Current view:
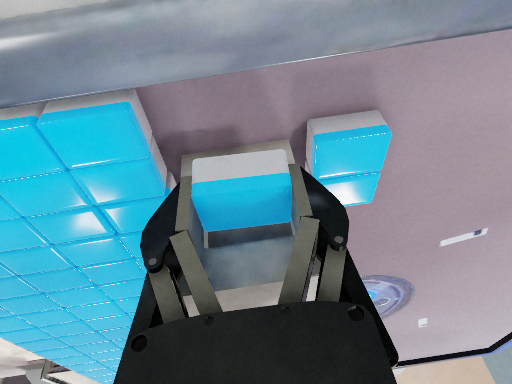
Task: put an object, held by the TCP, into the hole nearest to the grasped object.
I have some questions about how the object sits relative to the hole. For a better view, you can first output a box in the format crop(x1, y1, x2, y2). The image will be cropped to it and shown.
crop(150, 120, 320, 290)
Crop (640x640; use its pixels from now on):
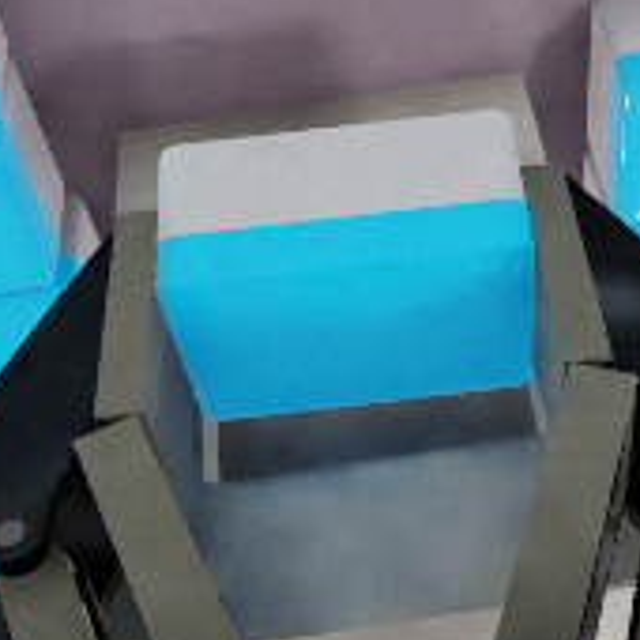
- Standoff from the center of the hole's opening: 2.3 mm
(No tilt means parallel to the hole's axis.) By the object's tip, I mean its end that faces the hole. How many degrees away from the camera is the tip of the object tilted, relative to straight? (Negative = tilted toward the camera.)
4°
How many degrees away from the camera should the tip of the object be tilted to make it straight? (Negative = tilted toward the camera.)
-4°
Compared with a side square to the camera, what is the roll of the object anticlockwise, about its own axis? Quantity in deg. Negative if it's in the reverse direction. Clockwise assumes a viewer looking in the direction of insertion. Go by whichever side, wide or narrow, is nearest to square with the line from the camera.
-4
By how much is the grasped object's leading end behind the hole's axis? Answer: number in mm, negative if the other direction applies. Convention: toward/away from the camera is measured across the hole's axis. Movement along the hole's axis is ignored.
7.9
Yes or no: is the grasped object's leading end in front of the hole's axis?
No
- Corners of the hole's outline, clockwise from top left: (201, 339), (515, 291), (549, 434), (203, 487)
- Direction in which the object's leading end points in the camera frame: [0.07, 0.60, 0.80]
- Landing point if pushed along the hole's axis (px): (363, 345)
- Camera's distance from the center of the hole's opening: 19.7 cm
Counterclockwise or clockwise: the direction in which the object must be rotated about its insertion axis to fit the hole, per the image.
counterclockwise
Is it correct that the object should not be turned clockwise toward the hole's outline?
Yes
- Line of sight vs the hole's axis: 36 deg
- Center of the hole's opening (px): (367, 384)
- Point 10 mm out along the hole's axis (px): (359, 346)
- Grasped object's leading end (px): (362, 336)
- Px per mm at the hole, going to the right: 6.3
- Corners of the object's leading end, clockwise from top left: (207, 288), (506, 254), (530, 389), (206, 425)
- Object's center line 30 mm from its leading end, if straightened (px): (338, 208)
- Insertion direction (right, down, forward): [0.09, 0.65, 0.75]
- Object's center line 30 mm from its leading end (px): (343, 220)
